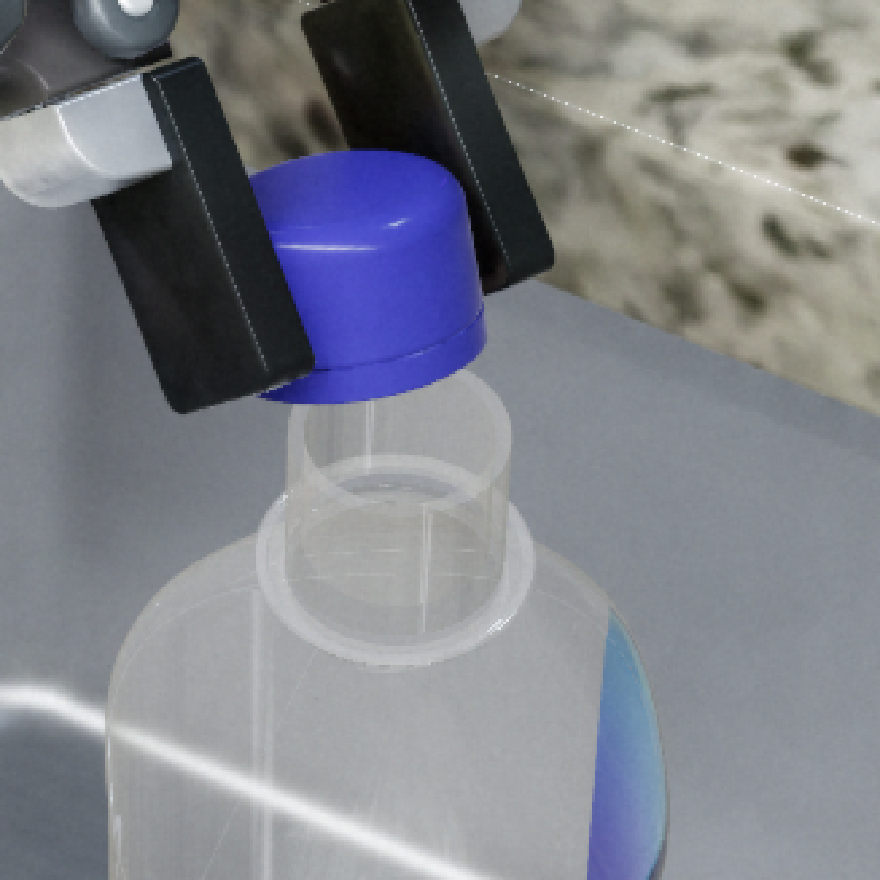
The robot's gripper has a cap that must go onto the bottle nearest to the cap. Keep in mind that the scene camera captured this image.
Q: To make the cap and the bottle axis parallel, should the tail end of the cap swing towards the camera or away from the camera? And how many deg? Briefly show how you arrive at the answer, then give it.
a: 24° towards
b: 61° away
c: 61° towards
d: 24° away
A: If it were straight, the cap would be seen about 44° from end-on
It's seen about 68° from end-on
Its tail end leans 68 - 44 = 24° away from the camera, so its bottom points towards the camera
Answer: a

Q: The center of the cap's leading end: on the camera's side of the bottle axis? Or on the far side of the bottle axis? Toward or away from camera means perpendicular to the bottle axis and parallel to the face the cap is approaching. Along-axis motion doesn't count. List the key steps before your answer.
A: Bottom at (356, 352), bottle at (399, 433)
Gap along the axis ≈ 7.8 mm
Pushed straight on, it lands at (354, 400)
Its miss has a component of 30.6 px away from the camera
Scale that way ≈ 6.46 px/mm
Offset = 30.6 / 6.46 = 4.7 mm
Answer: far side

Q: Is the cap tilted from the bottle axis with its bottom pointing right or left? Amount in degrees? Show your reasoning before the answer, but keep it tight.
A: Bottom at (356, 352)
10 mm back along its center line: (344, 270)
If it were straight, that would be at (358, 290)
The difference has a component of 14.7 px left
At about 9.0 px/mm, that's 14.7 / 9.0 = 1.6 mm
Its tail end leans asin(1.6 / 10) = 9° that way, so its bottom points right
Answer: right, 9°

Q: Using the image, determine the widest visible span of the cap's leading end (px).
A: 266 px

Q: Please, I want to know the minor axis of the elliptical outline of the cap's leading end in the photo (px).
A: 98 px

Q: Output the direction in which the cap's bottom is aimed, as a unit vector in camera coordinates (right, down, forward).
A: [0.13, 0.92, 0.36]

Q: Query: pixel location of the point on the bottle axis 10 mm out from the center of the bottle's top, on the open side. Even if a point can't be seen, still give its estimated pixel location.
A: (402, 371)
